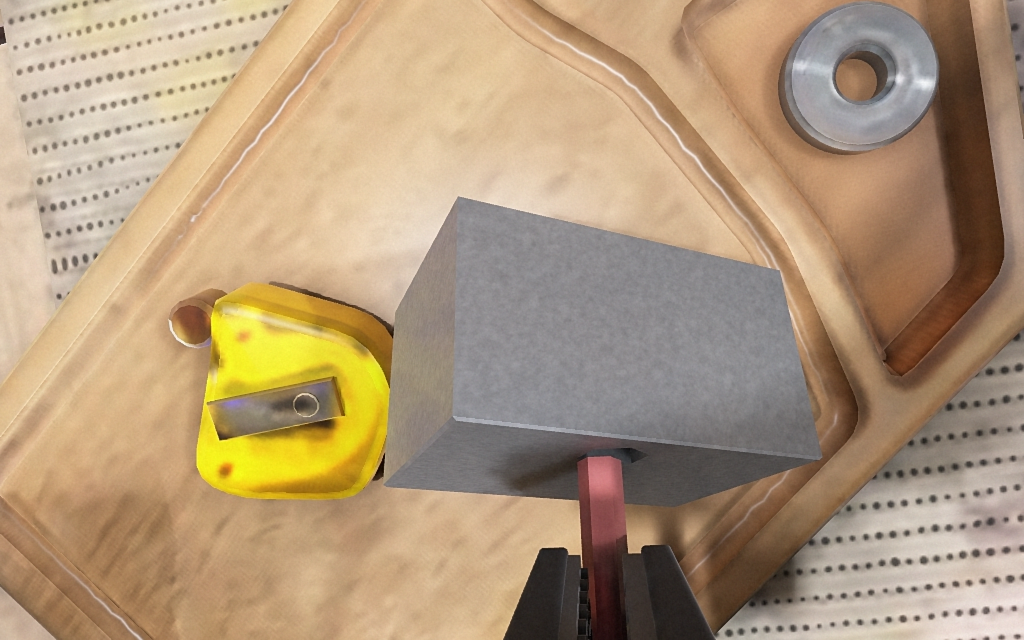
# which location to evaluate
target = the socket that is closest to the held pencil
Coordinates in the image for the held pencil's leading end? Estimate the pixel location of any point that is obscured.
(599,461)

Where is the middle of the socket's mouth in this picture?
(613,456)

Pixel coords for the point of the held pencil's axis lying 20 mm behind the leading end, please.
(606,583)

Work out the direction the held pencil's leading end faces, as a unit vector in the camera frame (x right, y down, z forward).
[-0.01, -0.90, 0.43]

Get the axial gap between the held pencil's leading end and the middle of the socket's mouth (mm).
1.3 mm

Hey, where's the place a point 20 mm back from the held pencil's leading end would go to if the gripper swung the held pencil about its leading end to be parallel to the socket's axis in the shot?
(608,583)

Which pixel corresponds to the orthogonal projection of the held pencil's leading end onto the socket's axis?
(613,463)

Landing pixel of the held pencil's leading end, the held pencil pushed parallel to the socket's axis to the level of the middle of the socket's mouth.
(598,454)

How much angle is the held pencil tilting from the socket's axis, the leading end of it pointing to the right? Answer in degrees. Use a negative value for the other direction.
1

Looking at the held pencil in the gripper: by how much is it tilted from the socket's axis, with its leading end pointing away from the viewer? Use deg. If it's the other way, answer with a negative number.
-1

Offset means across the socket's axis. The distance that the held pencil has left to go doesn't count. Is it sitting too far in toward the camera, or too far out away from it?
Too far in toward the camera
